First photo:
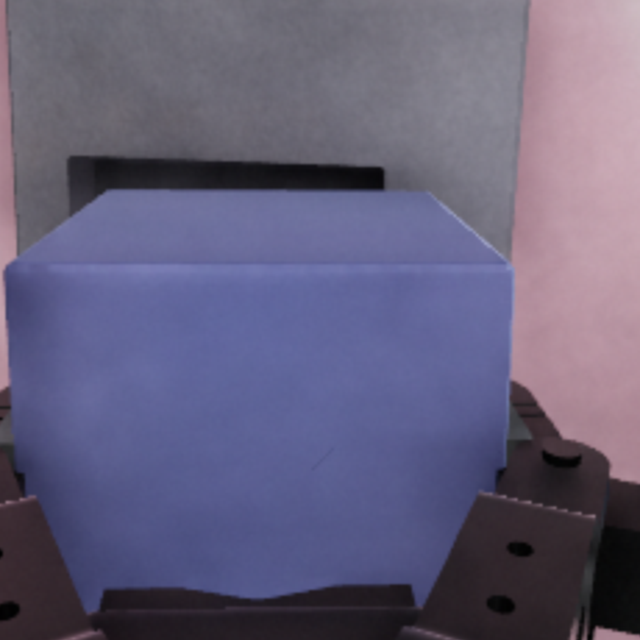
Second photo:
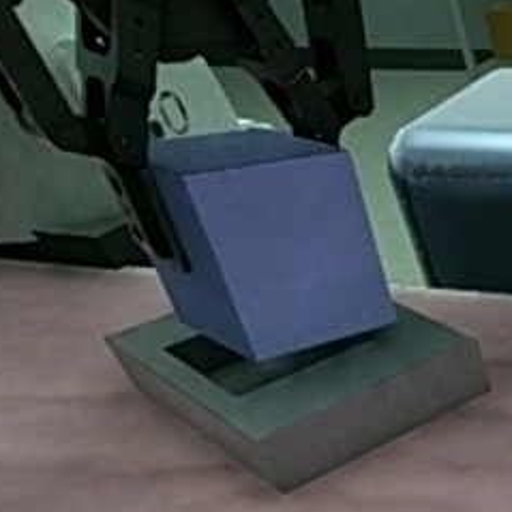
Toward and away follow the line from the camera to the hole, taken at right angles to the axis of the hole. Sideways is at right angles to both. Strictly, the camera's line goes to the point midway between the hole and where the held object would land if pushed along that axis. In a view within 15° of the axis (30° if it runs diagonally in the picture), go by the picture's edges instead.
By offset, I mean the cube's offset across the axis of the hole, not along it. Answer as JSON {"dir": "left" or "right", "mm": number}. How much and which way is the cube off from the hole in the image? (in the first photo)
{"dir": "right", "mm": 11.7}

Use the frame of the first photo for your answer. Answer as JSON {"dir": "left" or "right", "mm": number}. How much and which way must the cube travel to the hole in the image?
{"dir": "left", "mm": 11.7}

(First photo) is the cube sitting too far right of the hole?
yes

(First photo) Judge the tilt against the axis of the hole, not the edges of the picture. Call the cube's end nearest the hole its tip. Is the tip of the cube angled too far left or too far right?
Too far left

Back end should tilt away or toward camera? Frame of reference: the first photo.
away
